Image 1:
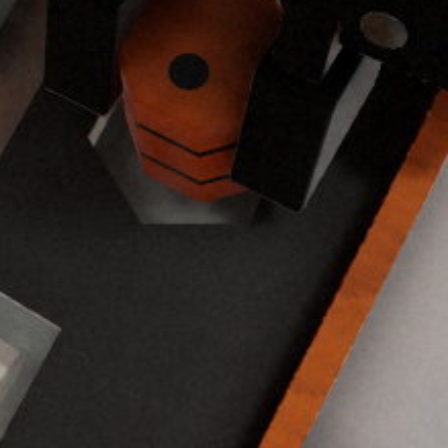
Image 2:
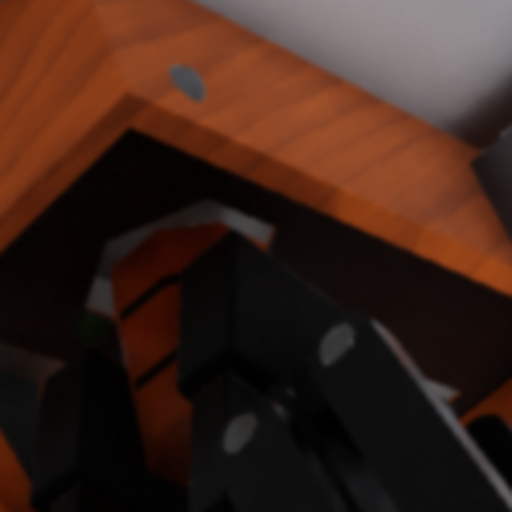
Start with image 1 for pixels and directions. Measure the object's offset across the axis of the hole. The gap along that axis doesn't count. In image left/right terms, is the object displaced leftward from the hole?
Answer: No
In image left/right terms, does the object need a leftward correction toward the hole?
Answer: Yes
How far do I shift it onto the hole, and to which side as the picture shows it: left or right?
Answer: 1.8 mm to the left
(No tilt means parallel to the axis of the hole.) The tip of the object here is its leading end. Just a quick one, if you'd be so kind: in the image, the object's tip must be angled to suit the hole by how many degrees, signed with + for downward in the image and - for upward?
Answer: -7°
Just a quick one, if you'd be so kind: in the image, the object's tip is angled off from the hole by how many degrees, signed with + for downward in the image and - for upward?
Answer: +7°
